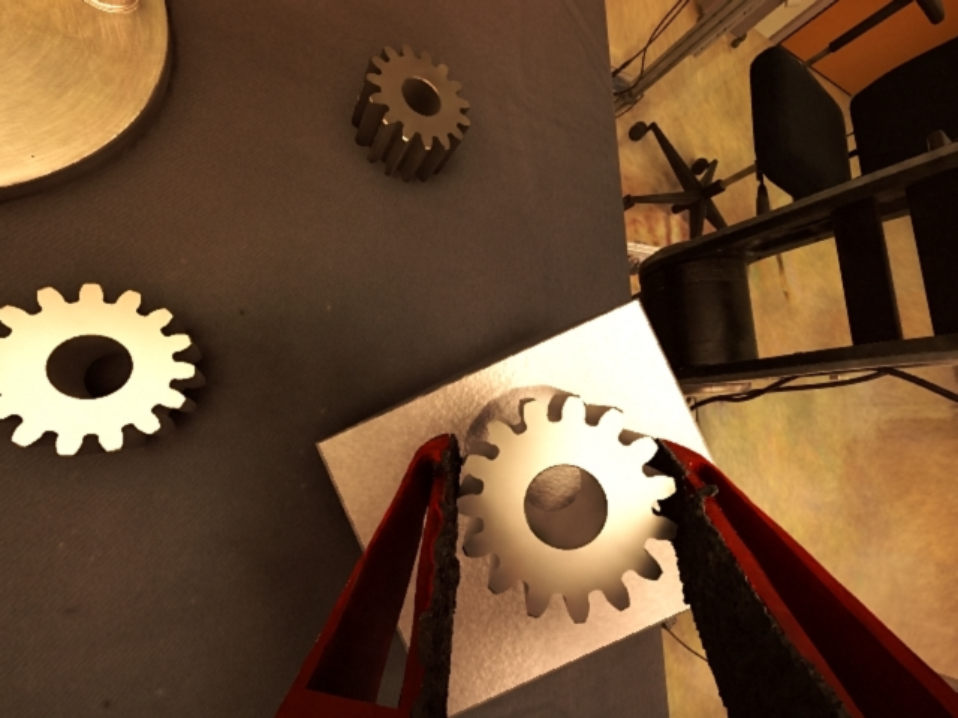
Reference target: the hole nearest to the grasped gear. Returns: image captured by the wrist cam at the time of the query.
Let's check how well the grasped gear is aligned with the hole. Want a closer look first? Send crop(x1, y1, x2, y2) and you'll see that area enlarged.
crop(360, 310, 680, 630)
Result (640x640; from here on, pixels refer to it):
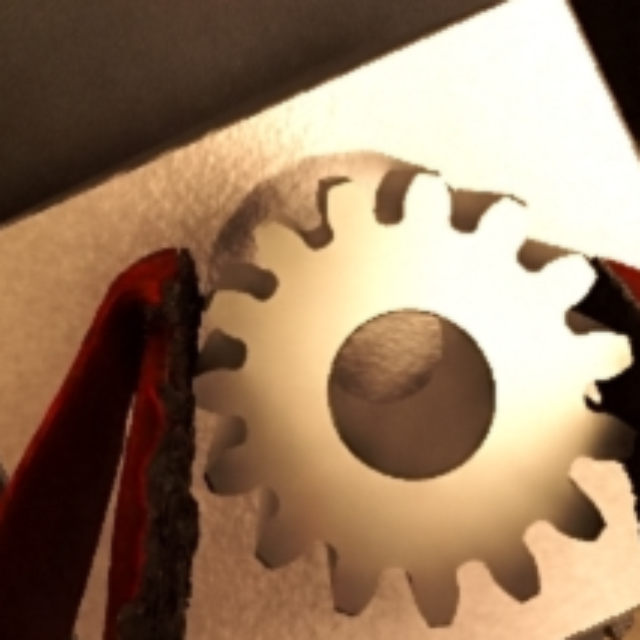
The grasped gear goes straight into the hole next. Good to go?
No. Tilt the grasped gear's tail end 2.6 degrees right and 3.7 degrees toward the bottom of the picture, pivoting on its leading end. Then push it straight in.
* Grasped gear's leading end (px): [380, 339]
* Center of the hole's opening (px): [354, 300]
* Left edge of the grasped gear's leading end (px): [209, 337]
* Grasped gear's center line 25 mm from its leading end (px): [411, 393]
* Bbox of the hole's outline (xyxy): [204, 151, 504, 452]
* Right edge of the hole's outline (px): [506, 301]
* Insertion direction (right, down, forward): [0.01, 0.02, 1.00]
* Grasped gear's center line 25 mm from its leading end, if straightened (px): [423, 411]
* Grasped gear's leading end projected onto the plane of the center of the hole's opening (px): [356, 300]
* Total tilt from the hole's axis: 4.5 degrees
